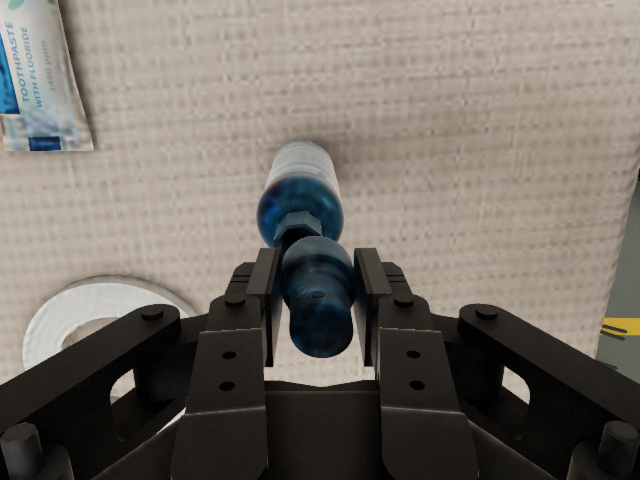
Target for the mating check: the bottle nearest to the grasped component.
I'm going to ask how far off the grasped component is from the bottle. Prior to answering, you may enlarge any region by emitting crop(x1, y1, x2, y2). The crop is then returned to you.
crop(250, 200, 430, 380)
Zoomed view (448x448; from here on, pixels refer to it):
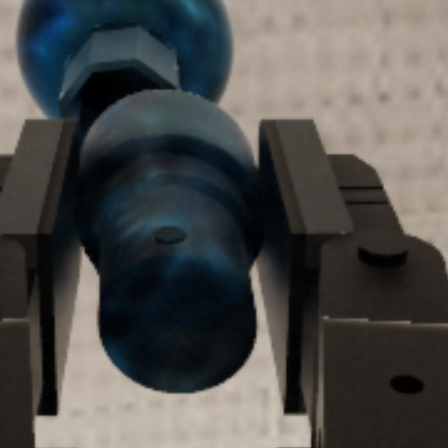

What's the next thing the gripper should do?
Move the grasped component 7 mm left and 2 mm towards the camera. Then slide it straight on.
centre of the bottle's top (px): (120, 118)
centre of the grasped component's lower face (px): (167, 168)
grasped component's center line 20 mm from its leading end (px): (167, 233)
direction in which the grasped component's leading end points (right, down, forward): [-0.01, -0.35, 0.93]
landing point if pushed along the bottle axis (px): (167, 131)
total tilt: 1°
